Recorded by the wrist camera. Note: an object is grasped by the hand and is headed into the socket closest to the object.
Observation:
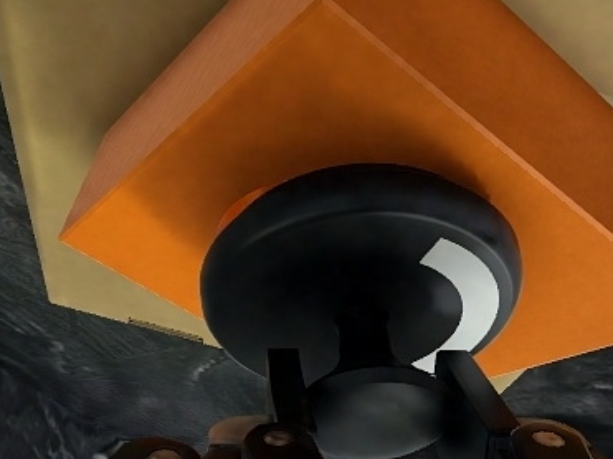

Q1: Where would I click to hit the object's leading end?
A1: (354, 265)
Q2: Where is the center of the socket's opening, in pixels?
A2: (350, 270)
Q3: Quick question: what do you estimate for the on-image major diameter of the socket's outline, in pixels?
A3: 285 px
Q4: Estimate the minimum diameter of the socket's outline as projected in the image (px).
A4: 159 px
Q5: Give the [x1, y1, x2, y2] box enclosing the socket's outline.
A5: [216, 176, 496, 341]
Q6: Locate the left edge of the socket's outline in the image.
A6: (215, 246)
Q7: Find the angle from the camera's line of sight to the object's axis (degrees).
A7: 50°
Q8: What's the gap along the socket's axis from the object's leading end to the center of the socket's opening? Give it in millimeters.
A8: 10.6 mm
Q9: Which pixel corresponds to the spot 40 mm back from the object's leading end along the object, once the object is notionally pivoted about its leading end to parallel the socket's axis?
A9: (327, 413)
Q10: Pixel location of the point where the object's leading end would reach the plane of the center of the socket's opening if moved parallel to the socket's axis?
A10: (360, 231)
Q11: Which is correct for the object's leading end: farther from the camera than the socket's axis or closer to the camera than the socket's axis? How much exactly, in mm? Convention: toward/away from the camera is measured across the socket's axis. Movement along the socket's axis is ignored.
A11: Closer, 18.1 mm
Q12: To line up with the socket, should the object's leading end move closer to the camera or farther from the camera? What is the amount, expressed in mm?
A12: Farther, 18.1 mm
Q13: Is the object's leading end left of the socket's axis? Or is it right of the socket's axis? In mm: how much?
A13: Right, 0.8 mm
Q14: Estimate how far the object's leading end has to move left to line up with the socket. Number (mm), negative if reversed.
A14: 0.8
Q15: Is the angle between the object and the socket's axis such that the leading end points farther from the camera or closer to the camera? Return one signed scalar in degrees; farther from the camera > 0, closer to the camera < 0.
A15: 7
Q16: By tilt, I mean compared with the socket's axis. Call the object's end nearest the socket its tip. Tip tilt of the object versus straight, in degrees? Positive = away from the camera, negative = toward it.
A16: +7°
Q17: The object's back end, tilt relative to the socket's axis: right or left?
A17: Right
